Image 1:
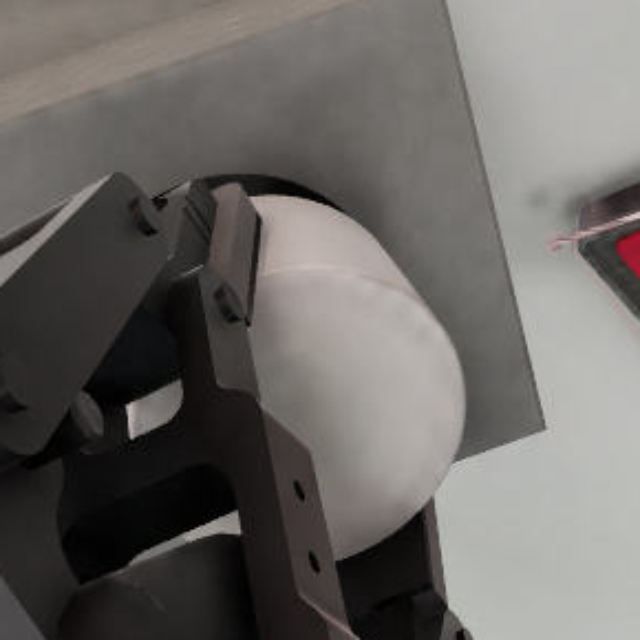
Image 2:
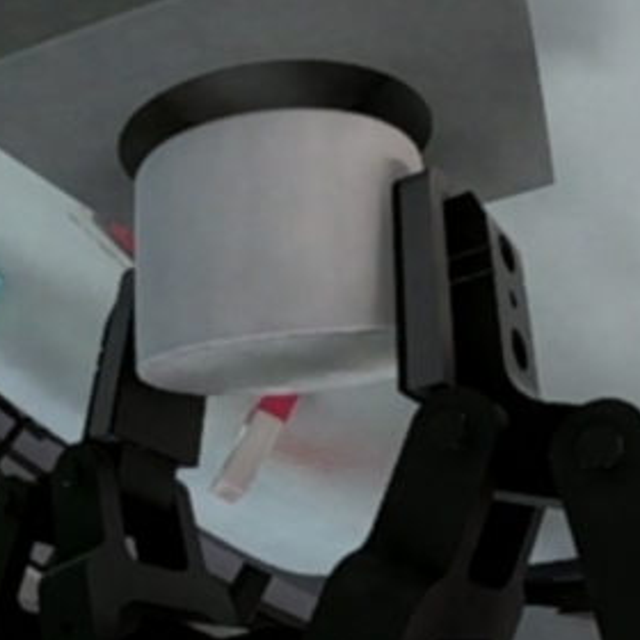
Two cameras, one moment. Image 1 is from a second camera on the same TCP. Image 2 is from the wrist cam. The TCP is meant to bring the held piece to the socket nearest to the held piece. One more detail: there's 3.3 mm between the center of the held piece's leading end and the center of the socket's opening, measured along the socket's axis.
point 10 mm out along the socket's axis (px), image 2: [281, 200]

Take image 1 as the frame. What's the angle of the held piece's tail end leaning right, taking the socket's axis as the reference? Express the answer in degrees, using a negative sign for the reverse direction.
0.5
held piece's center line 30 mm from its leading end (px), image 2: [293, 332]
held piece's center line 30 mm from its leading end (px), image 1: [294, 407]
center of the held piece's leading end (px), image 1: [263, 333]

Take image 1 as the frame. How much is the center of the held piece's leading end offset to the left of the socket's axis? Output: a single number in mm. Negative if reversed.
-4.4

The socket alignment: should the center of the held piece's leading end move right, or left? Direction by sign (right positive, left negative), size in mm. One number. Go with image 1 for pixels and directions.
-4.4
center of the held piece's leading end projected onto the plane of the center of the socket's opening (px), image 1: [260, 326]

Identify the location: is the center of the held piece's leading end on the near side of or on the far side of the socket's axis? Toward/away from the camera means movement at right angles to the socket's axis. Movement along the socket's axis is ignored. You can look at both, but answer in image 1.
far side
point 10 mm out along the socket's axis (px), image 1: [243, 348]
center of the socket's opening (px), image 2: [276, 151]
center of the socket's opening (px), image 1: [235, 326]
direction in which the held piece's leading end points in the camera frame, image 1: [-0.18, -0.40, 0.90]
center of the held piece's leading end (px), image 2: [278, 178]
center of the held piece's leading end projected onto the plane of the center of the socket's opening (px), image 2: [277, 163]
